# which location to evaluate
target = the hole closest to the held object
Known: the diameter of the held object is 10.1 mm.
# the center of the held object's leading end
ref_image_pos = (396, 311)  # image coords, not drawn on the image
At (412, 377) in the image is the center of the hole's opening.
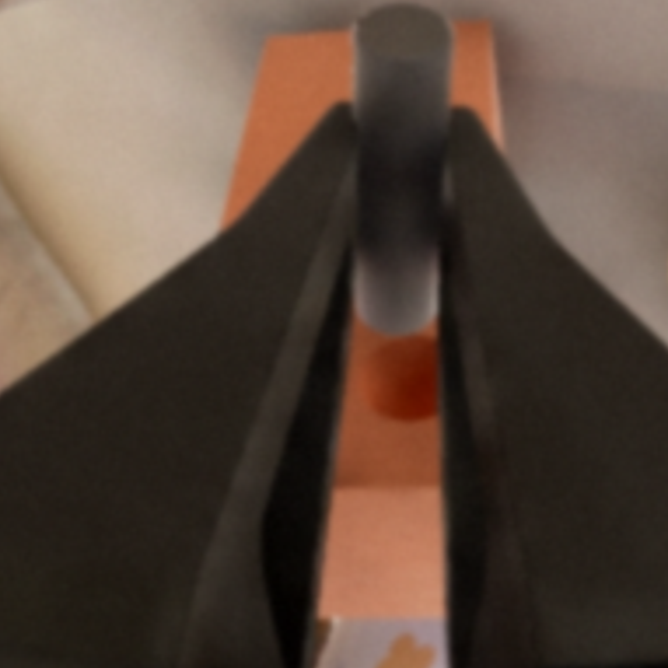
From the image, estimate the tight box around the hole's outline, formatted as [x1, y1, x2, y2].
[358, 335, 465, 421]
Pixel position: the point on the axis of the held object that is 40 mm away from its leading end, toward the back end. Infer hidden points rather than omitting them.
(402, 64)
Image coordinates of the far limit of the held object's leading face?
(389, 281)
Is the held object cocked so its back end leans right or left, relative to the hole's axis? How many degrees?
Right, 9°
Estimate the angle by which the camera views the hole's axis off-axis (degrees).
36°
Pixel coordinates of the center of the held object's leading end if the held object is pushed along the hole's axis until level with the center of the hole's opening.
(417, 400)
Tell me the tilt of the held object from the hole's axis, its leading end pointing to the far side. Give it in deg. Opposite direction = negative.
3
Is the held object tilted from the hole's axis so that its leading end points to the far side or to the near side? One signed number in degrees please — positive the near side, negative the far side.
-3
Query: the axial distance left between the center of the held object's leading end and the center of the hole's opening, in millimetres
20 mm
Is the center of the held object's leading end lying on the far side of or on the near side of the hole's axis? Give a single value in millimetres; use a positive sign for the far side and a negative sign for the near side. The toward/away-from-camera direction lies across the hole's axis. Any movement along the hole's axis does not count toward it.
-4
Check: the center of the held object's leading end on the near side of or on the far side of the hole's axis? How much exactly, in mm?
Near side, 4 mm
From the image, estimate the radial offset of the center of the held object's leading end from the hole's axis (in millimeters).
4 mm
